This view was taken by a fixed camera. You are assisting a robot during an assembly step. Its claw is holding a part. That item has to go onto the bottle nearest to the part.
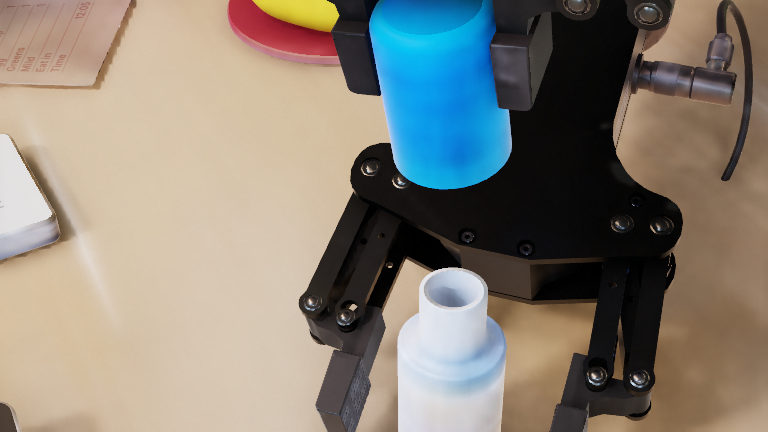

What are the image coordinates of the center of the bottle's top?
(453, 289)
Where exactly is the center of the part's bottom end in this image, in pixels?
(452, 148)
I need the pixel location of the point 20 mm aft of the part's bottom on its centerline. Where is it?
(441, 75)
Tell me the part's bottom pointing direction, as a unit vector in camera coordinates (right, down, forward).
[0.15, 0.71, 0.69]
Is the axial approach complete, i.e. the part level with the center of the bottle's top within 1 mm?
No
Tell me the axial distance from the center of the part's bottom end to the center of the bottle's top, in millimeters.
35.7
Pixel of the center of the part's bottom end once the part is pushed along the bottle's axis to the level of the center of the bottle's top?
(448, 272)
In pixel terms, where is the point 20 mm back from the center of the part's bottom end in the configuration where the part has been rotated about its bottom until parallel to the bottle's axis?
(454, 69)
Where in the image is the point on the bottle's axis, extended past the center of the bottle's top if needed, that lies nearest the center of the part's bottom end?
(457, 165)
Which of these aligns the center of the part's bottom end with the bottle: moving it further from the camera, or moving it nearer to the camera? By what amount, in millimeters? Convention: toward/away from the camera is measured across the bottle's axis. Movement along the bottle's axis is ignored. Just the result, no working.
6.2 mm nearer
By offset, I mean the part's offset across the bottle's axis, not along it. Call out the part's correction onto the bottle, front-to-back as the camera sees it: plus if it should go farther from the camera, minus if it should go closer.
-6.2 mm
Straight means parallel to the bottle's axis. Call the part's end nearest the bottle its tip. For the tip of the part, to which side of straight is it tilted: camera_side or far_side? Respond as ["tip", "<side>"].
["tip", "far_side"]
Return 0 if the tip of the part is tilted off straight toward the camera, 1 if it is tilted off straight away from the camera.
1
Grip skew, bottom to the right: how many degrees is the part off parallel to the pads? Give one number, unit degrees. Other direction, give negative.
0
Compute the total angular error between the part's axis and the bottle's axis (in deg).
10
